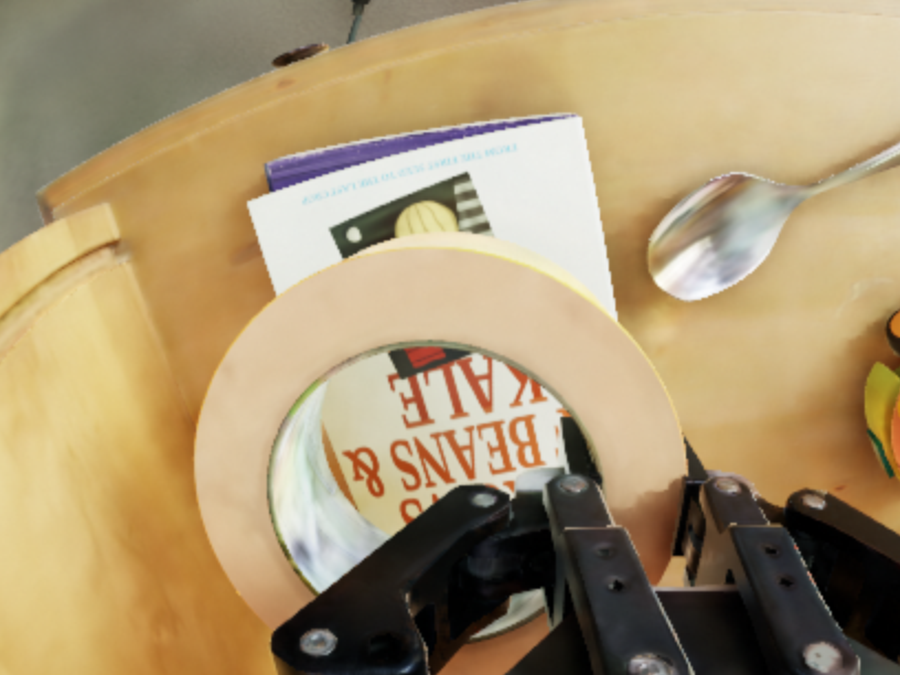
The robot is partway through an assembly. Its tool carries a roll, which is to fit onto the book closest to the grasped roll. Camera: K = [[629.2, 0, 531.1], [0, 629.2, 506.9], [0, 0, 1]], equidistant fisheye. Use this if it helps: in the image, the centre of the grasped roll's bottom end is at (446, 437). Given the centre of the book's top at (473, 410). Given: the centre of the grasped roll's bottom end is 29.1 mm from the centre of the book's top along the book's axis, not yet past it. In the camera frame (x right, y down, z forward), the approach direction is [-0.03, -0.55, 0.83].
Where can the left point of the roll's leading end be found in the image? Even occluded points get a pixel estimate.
(254, 408)
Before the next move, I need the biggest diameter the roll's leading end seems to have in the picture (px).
390
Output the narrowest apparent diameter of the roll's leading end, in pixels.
366
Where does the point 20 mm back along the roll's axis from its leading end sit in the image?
(439, 465)
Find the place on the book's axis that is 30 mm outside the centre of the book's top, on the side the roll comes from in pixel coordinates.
(467, 453)
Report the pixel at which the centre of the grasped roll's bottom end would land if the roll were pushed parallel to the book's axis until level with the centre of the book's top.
(454, 397)
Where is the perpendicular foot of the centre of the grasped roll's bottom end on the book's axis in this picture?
(468, 451)
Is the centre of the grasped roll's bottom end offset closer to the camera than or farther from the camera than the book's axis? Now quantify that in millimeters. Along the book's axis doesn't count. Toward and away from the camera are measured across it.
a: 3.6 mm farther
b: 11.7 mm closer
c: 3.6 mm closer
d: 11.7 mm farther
c
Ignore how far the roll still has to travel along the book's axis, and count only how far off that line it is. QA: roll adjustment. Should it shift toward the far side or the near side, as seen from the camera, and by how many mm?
Far side, 3.6 mm
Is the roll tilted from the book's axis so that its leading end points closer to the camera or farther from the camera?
Farther
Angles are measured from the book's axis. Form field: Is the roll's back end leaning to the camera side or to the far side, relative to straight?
The back end leans 5.4° to the camera side.
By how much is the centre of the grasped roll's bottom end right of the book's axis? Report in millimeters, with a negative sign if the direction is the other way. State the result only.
-7.2
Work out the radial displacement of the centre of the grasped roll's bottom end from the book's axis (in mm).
8.0
